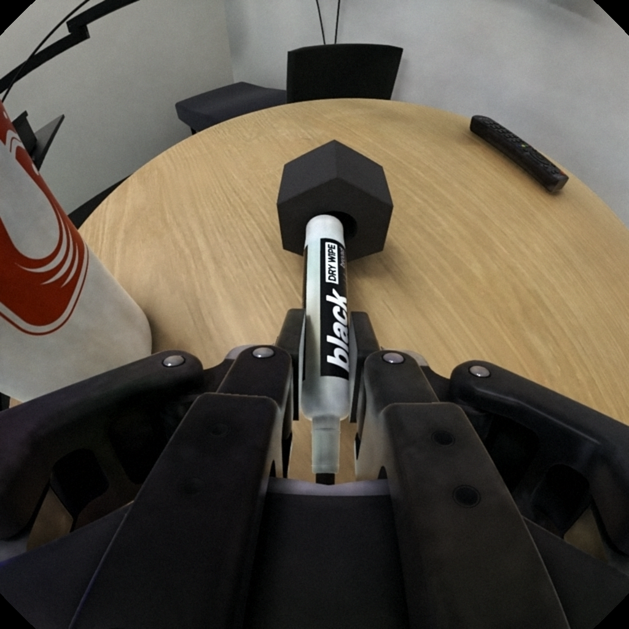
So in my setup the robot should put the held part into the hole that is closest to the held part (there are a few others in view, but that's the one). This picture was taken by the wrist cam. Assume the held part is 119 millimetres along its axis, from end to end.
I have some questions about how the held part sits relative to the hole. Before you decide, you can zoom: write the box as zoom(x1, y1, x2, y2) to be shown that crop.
zoom(210, 150, 390, 330)
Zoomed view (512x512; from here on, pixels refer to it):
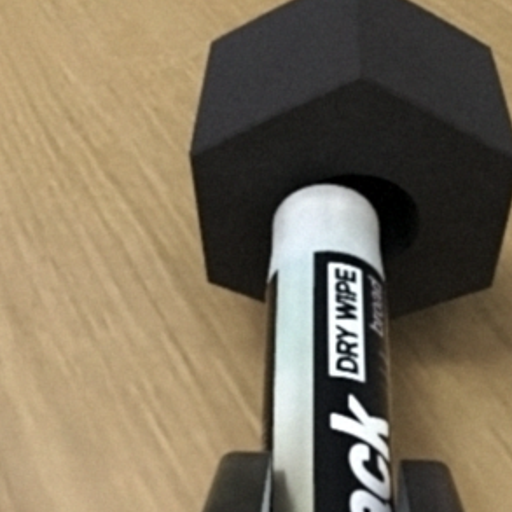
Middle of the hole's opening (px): [353, 224]
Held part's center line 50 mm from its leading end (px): [327, 454]
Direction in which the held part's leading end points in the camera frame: [0.02, -0.82, 0.57]
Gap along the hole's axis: 2 mm
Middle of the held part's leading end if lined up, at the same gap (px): [353, 232]
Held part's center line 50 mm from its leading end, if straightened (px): [324, 469]
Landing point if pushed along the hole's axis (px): [325, 217]
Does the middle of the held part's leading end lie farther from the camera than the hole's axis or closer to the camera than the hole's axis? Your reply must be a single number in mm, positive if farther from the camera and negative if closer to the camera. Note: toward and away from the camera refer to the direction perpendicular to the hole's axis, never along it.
-2
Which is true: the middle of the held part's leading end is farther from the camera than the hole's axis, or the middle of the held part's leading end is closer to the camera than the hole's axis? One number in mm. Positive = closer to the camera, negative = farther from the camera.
+2
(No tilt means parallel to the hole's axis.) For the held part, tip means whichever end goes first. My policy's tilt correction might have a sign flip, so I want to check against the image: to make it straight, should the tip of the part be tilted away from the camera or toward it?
The tip should be tilted toward the camera.
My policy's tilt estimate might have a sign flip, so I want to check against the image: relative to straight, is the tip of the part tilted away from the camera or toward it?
The tip is tilted away from the camera.
